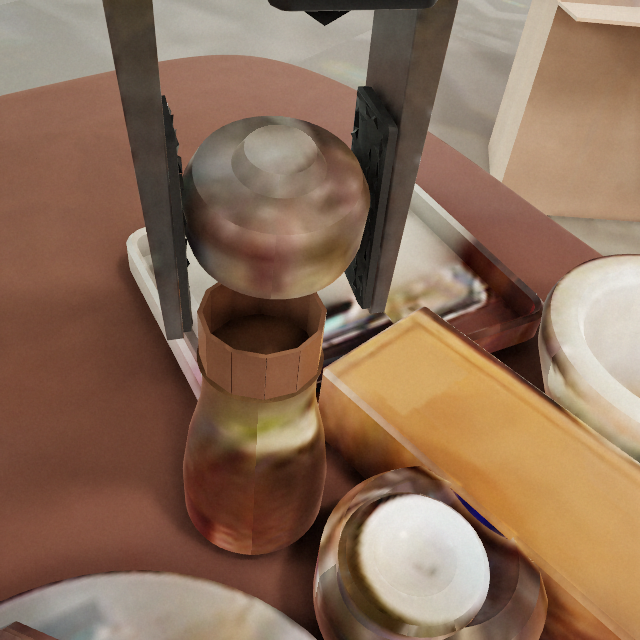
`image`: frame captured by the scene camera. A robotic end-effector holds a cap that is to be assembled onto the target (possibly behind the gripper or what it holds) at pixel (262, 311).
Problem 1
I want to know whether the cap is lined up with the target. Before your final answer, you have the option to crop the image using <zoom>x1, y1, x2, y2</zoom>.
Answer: <zoom>110, 70, 500, 460</zoom>
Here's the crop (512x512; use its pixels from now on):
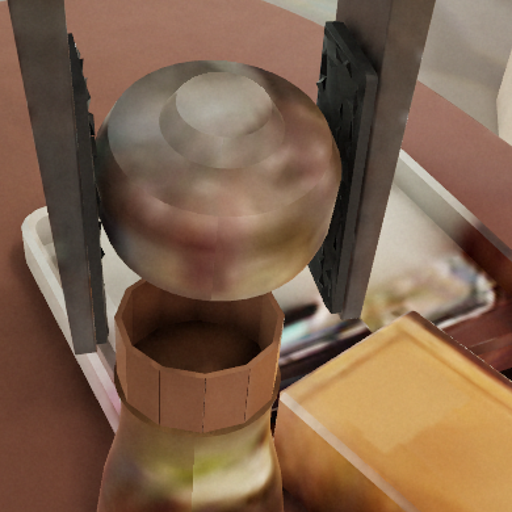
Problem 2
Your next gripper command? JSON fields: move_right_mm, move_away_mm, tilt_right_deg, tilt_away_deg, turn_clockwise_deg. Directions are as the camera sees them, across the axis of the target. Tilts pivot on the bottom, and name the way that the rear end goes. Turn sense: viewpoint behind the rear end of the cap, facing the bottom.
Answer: {"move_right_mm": -1.7, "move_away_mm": 7.7, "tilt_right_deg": -1, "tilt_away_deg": 11, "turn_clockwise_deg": 0}
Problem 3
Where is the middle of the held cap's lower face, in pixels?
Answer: (214, 213)
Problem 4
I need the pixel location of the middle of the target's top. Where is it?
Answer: (200, 316)
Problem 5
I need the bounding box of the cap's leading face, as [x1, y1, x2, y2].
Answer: [101, 135, 323, 302]
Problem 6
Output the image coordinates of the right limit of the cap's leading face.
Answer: (324, 221)
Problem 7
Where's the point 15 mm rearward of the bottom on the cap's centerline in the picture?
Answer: (219, 154)
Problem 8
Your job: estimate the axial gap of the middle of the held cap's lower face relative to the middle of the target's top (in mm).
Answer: 34
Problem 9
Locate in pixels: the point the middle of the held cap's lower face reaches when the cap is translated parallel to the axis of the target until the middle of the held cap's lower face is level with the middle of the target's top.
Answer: (207, 341)
